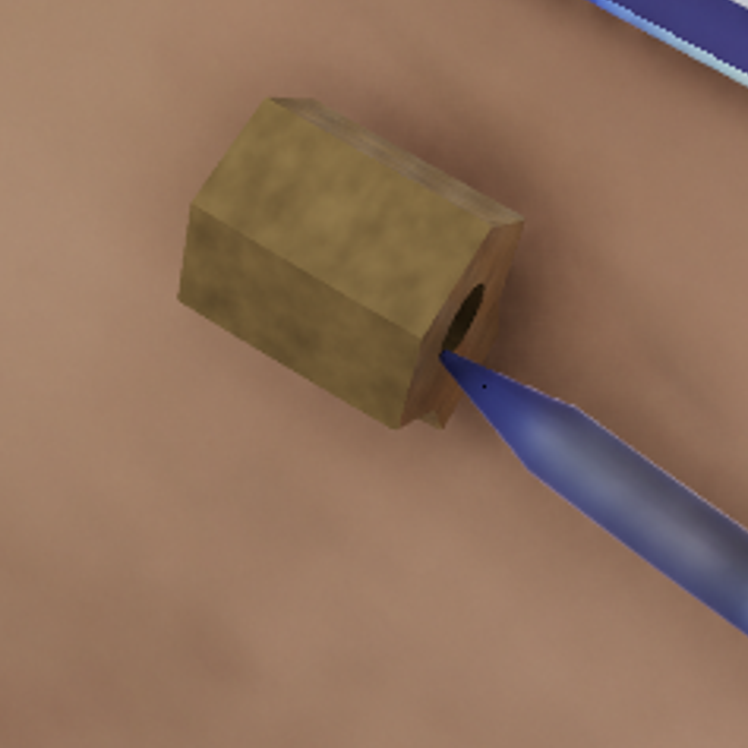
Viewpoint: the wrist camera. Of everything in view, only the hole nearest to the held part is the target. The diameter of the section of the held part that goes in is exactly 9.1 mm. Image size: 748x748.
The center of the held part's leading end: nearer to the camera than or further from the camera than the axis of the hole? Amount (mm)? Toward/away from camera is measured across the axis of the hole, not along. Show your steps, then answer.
Leading end at (442, 354), hole at (462, 322)
Gap along the axis ≈ 0.4 mm
Pushed straight in, it lands at (439, 352)
Its miss has a component of 6.1 px nearer to the camera
Scale that way ≈ 1.82 px/mm
Offset = 6.1 / 1.82 = 3.4 mm
Answer: nearer, 3.4 mm

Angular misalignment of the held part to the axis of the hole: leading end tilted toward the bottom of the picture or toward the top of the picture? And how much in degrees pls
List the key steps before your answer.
Leading end at (442, 354)
30 mm back along its center line: (653, 514)
If it were straight, that would be at (673, 480)
The difference has a component of 39.6 px toward the bottom of the picture
At about 8.83 px/mm, that's 39.6 / 8.83 = 4.5 mm
Its back end leans asin(4.5 / 30) = 9° that way, so its leading end points toward the top of the picture
Answer: up, 9°
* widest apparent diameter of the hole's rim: 89 px
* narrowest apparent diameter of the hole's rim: 18 px
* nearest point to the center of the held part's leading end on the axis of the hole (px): (465, 324)
